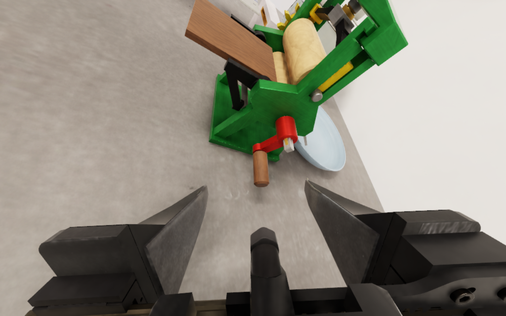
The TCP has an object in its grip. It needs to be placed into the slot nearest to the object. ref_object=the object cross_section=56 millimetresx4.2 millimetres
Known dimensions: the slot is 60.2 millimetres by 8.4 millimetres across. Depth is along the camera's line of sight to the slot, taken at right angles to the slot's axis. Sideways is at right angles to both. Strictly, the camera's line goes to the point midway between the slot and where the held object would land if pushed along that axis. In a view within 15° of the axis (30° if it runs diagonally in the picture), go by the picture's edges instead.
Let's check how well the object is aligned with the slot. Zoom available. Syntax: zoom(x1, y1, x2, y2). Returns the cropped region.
zoom(210, 0, 310, 100)
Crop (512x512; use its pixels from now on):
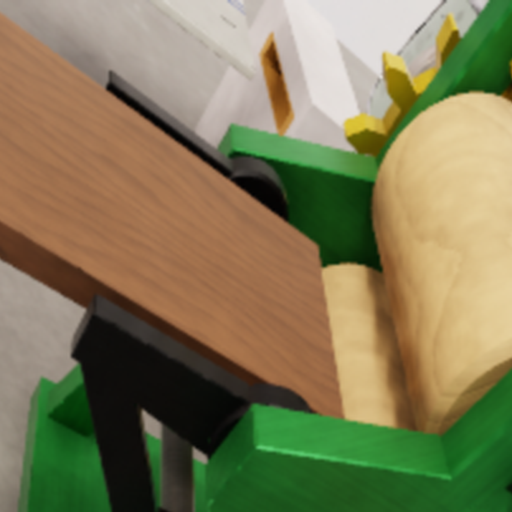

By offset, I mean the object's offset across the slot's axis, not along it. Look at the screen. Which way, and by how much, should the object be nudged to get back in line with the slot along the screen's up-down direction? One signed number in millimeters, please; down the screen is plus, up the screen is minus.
+5 mm

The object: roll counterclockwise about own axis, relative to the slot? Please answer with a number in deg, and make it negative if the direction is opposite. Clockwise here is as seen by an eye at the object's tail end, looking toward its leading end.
-2
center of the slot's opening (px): (275, 84)
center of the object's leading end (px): (247, 40)
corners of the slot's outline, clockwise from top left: (272, 39), (291, 111), (278, 130), (261, 59)
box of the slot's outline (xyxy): [261, 39, 291, 130]
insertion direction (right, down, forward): [0.82, 0.17, 0.55]
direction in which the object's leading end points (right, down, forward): [0.83, 0.16, 0.54]
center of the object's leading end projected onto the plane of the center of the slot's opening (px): (280, 67)
